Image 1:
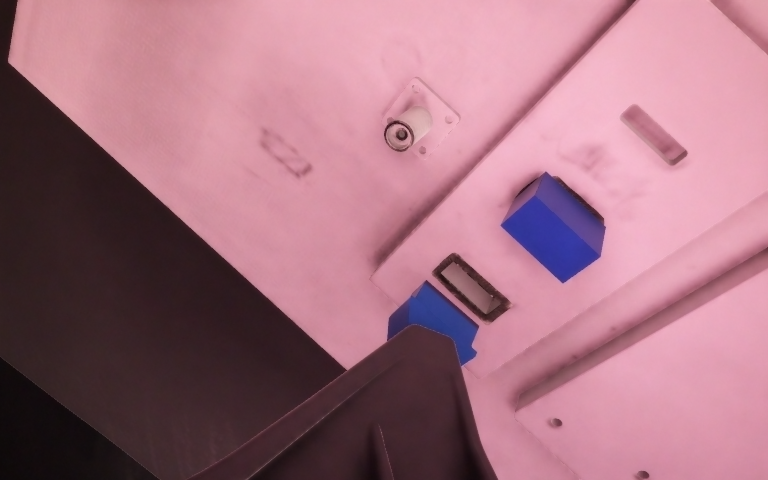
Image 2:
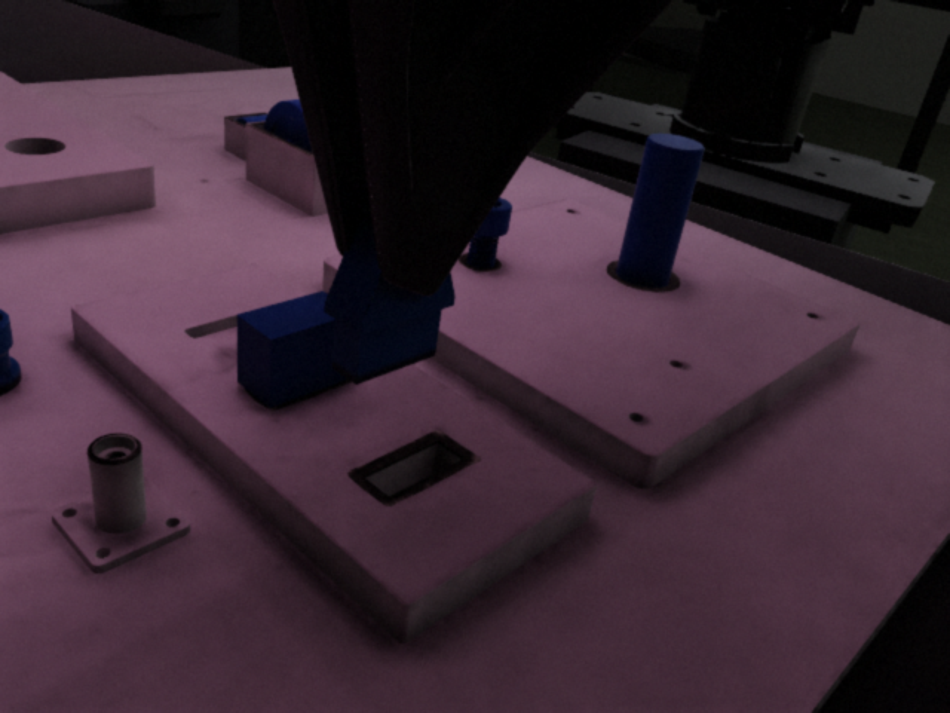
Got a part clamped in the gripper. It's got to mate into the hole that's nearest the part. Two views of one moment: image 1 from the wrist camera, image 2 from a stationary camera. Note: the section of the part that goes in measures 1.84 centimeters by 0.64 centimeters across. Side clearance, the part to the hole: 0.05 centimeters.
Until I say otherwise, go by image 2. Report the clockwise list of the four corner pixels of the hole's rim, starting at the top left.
[362, 476], [438, 439], [464, 458], [388, 497]
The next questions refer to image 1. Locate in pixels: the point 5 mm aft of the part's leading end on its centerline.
[439, 320]
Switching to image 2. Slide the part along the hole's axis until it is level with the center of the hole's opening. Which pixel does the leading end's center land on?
[375, 462]
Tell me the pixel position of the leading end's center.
[385, 361]
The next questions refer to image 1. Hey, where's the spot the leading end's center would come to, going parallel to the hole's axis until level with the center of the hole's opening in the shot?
[468, 267]
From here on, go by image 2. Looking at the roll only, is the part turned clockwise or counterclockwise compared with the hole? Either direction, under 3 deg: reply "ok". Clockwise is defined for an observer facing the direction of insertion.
ok
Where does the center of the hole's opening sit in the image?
[414, 466]
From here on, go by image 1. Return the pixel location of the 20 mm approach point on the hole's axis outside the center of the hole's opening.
[450, 327]
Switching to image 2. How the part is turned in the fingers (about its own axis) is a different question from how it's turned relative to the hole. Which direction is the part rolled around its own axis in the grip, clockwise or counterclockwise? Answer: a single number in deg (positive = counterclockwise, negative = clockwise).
0.1
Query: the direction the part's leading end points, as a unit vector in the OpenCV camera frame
[-0.14, 0.87, 0.47]
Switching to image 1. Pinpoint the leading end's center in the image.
[445, 309]
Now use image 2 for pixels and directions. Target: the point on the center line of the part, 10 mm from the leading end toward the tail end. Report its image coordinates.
[390, 310]
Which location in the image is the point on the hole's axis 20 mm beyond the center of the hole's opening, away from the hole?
[425, 376]
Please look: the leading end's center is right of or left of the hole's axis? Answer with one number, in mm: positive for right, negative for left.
-7.4
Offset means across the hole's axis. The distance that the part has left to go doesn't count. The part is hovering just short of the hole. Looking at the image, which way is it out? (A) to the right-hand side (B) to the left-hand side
B
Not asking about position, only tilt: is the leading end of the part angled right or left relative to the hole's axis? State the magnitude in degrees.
0.8 deg left
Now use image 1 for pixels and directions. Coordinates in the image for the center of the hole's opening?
[470, 288]
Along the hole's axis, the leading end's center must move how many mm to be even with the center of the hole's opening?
22.1 mm
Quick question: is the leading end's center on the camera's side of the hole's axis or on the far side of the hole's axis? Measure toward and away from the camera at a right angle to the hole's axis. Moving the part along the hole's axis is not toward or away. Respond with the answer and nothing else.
camera's side
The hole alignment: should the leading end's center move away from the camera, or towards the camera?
away
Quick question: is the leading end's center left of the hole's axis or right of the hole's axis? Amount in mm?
3.3 mm left
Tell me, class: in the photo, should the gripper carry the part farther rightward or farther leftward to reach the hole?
It should carry it farther rightward.
